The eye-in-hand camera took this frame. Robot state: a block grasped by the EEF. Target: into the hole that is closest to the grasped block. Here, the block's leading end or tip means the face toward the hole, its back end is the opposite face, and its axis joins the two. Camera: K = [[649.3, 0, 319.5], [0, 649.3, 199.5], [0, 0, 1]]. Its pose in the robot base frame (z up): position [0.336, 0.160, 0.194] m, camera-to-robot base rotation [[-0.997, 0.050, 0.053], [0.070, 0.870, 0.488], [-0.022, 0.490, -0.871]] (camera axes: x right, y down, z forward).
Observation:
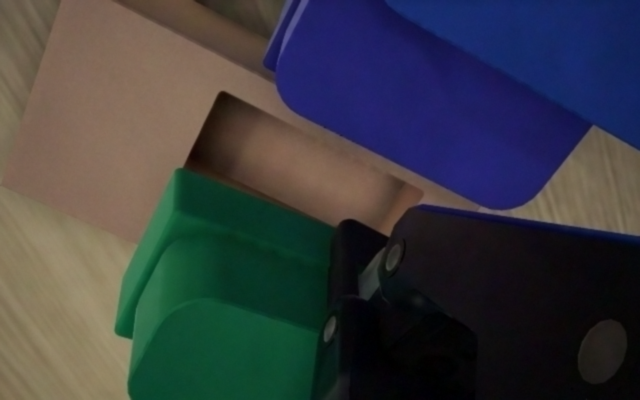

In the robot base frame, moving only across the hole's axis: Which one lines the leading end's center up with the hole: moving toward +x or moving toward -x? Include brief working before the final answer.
Move to the right ≈ 3.2 mm, along [-0.98, 0.19, 0.00]
Move further from the camera ≈ -0.4 mm, along [0.19, 0.98, 0.00]
x: 3.2 × -0.98 + -0.4 × 0.19 = -3.2 mm
Answer: -x
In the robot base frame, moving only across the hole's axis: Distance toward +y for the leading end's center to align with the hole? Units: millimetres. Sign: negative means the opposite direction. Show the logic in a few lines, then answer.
Move to the right ≈ 3.2 mm, along [-0.98, 0.19, 0.00]
Move further from the camera ≈ -0.4 mm, along [0.19, 0.98, 0.00]
y: 3.2 × 0.19 + -0.4 × 0.98 = 0.2 mm
Answer: 0.2
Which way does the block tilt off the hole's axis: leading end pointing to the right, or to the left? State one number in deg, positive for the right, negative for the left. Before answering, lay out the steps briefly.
Leading end at (277, 271)
30 mm back along its center line: (295, 362)
If it were straight, that would be at (265, 363)
The difference has a component of 29.8 px to the right
At about 5.22 px/mm, that's 29.8 / 5.22 = 5.7 mm
Its back end leans asin(5.7 / 30) = 11° that way, so its leading end points to the left
Answer: -11
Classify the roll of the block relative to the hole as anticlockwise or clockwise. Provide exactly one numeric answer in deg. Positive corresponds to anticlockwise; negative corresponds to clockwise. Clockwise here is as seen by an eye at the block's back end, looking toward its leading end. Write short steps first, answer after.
Across its leading end, its midline runs from (147, 225) to (389, 309)
Matched to the hole, that would run from (146, 227) to (390, 308)
So it's rolled about 1° clockwise
Answer: -1
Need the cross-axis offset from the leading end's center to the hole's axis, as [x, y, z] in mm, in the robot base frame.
[-3.2, 0.2, 0.0]
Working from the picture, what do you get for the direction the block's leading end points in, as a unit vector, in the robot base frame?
[0.19, -0.02, -0.98]
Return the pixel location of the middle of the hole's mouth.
(299, 189)
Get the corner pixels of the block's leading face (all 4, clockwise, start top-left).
(176, 165), (423, 261), (357, 355), (120, 281)
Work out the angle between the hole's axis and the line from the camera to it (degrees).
29°
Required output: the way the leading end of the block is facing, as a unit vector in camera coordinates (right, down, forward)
[-0.17, -0.49, 0.86]
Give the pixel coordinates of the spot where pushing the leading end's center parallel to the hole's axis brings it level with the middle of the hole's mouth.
(288, 188)
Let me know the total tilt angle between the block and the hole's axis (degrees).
11°
